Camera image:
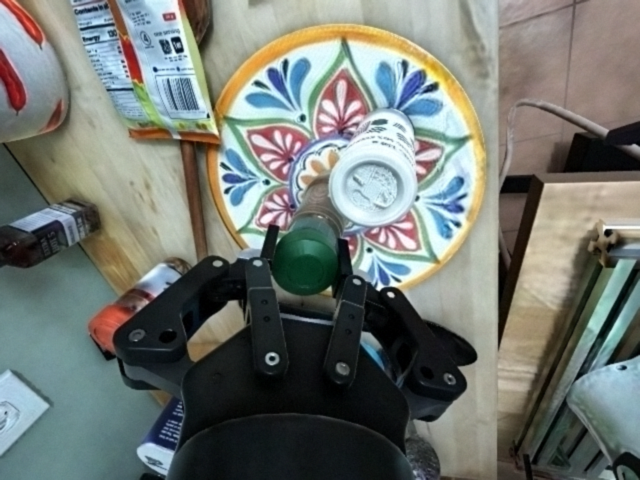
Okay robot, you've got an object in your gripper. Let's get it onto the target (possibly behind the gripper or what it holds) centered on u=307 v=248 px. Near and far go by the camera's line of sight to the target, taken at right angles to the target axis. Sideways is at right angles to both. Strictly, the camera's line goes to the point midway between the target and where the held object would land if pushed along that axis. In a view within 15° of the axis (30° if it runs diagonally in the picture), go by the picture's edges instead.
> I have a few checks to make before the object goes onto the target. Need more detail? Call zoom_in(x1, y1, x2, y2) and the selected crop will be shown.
zoom_in(250, 200, 370, 320)
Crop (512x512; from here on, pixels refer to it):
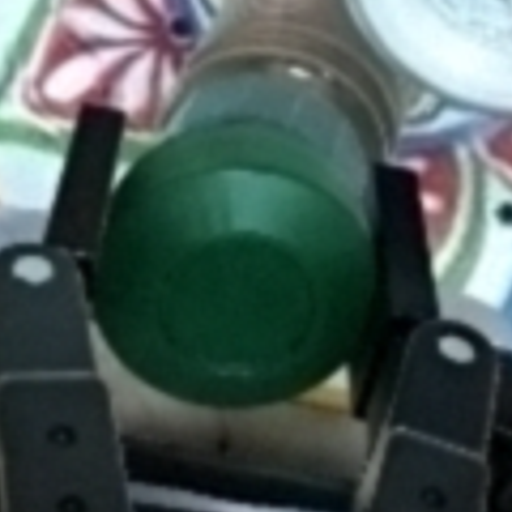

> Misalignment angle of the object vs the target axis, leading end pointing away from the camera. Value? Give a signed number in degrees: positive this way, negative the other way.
+8.2

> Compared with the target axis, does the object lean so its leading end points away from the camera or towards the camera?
Away

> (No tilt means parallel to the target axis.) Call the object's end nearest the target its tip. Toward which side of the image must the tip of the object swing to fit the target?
Right
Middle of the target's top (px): (246, 208)
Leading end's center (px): (234, 240)
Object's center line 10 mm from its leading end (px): (235, 276)
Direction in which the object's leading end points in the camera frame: [-0.06, -0.47, 0.88]
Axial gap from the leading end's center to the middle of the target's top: 9.1 mm
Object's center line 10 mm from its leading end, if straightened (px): (218, 278)
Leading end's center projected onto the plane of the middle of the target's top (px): (248, 208)
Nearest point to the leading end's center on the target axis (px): (232, 239)
